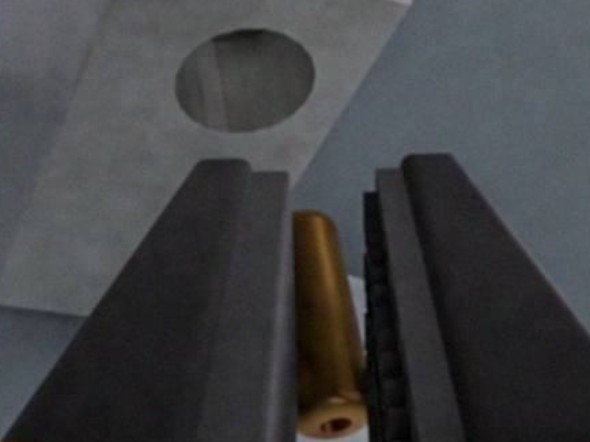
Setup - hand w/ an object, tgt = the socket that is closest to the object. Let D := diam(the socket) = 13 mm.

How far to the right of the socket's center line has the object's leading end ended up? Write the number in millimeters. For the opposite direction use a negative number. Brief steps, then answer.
Leading end at (296, 229), socket at (245, 83)
Gap along the axis ≈ 15.6 mm
Pushed straight in, it lands at (270, 94)
Its miss has a component of 22.9 px to the right
Scale that way ≈ 10.78 px/mm
Offset = 22.9 / 10.78 = 2.1 mm
Answer: 2.1

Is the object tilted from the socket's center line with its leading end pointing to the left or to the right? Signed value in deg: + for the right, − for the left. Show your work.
Leading end at (296, 229)
10 mm back along its center line: (316, 327)
If it were straight, that would be at (314, 322)
The difference has a component of 1.5 px to the right
At about 11.61 px/mm, that's 1.5 / 11.61 = 0.1 mm
Its rear end leans asin(0.1 / 10) = 1° that way, so its leading end points to the left
Answer: -1

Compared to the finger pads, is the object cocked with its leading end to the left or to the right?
left

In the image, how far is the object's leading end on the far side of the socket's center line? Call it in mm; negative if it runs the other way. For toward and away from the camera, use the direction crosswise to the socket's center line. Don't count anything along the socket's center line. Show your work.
Leading end at (296, 229), socket at (245, 83)
Gap along the axis ≈ 15.6 mm
Pushed straight in, it lands at (270, 94)
Its miss has a component of 16.1 px further from the camera
Scale that way ≈ 7.76 px/mm
Offset = 16.1 / 7.76 = 2.1 mm
Answer: 2.1

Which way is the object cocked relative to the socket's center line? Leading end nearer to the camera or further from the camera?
nearer

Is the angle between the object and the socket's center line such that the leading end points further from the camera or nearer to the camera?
nearer
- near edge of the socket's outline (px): (234, 29)
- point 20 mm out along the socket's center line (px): (277, 260)
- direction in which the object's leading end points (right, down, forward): [-0.18, -0.93, 0.33]
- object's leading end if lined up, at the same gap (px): (269, 219)
